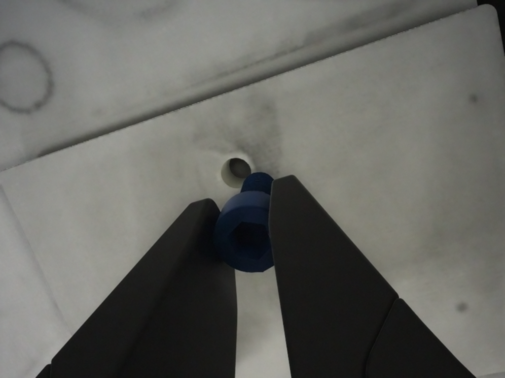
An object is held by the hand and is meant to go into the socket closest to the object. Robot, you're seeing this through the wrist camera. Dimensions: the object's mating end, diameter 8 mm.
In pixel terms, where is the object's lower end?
(259,187)

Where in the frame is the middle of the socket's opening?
(236,173)

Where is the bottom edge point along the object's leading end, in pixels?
(259,203)

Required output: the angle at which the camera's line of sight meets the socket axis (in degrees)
14

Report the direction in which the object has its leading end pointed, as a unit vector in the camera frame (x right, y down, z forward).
[0.08, -0.32, 0.94]

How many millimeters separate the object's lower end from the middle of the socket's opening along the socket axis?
Can't tell exactly when looking along the axis: roughly 13 to 25 mm. A look from the side would help.

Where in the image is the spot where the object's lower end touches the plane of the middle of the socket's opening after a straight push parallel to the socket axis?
(266,172)

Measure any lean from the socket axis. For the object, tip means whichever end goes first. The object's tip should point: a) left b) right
b

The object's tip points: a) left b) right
a

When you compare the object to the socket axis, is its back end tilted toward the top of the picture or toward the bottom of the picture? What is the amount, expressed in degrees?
5 deg down

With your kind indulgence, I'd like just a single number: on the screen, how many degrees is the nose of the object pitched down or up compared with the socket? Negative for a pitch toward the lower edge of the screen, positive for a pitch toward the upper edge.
+5°

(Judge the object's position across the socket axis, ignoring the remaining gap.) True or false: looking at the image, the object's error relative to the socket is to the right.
True

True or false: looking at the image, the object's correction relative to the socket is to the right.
False
